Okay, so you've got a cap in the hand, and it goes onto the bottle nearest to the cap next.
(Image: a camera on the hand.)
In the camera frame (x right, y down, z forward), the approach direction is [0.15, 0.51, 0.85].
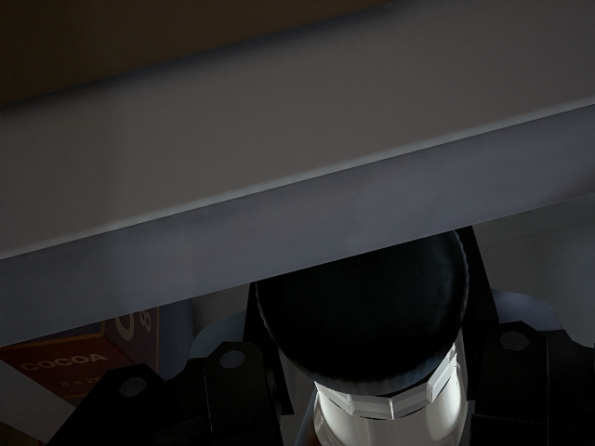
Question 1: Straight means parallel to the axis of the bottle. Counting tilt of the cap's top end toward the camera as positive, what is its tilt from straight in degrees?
8°
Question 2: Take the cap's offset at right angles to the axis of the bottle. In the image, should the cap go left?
No
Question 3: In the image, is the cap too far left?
Yes
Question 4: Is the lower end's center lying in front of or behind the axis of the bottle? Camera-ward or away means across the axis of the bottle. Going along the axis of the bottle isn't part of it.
Behind
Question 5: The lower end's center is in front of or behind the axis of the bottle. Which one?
Behind
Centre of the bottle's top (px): (377,324)
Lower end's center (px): (364,296)
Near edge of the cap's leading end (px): (379,395)
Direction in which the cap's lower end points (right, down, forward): [0.15, 0.39, 0.91]
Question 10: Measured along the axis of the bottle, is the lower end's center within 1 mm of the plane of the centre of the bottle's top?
No
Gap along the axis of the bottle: 9.4 mm
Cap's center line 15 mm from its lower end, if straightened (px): (359,263)
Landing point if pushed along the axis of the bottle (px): (367,313)
